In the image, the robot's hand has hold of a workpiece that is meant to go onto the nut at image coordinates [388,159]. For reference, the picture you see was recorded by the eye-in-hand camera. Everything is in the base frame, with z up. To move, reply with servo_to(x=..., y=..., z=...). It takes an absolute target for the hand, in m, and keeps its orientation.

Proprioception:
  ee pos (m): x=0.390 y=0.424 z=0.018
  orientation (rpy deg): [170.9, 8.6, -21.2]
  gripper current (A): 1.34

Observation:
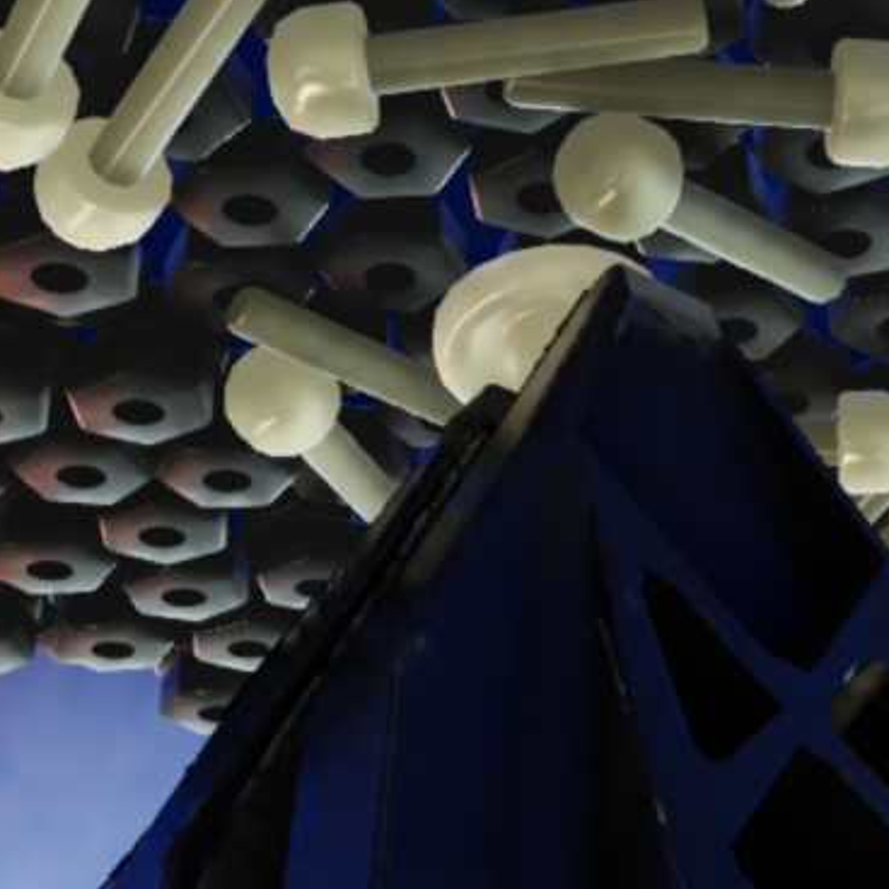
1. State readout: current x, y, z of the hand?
x=0.390 y=0.424 z=0.018

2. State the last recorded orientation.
[170.9, 8.6, -21.2]

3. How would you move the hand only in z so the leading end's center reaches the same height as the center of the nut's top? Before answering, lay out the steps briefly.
Now at x=0.390 y=0.424 z=0.018
Move by x=0.000 y=0.000 z=-0.010
x: 0.390 + 0.000 = 0.390
y: 0.424 + 0.000 = 0.424
z: 0.018 - 0.010 = 0.008
=> servo_to(x=0.390, y=0.424, z=0.008)
